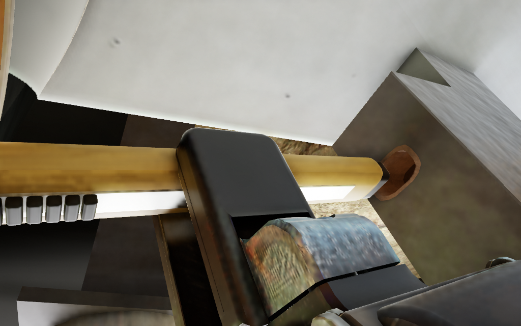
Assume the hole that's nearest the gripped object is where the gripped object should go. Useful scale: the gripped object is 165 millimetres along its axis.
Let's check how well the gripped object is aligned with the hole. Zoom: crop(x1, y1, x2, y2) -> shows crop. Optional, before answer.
crop(280, 100, 430, 250)
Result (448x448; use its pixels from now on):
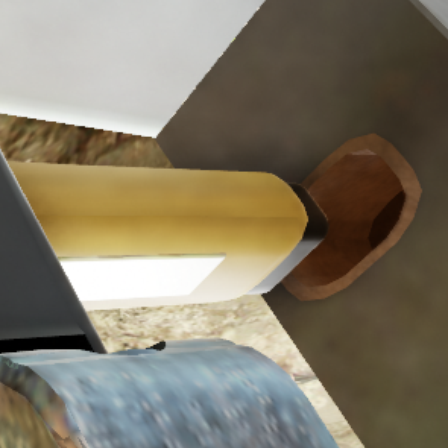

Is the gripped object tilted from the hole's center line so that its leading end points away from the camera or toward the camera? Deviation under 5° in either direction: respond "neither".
neither

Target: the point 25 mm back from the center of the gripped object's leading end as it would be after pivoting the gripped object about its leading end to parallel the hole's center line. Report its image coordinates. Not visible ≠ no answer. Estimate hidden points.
[112, 243]

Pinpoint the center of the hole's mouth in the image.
[337, 220]

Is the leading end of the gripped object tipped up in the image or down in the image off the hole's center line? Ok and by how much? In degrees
Down, 1°

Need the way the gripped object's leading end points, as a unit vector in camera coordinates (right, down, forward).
[0.83, 0.02, 0.55]

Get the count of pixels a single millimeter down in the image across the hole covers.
9.8

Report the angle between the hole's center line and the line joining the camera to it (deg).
34°

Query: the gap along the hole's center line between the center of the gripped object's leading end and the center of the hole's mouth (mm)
2.1 mm

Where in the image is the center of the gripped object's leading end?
[286, 238]

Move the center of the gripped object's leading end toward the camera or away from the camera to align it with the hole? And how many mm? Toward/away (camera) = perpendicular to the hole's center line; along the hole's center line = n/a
Toward, 4.6 mm

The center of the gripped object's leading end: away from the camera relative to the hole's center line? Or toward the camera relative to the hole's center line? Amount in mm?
Away, 4.6 mm

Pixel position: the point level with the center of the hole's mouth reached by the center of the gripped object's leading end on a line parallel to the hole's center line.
[299, 238]

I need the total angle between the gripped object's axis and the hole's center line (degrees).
1°
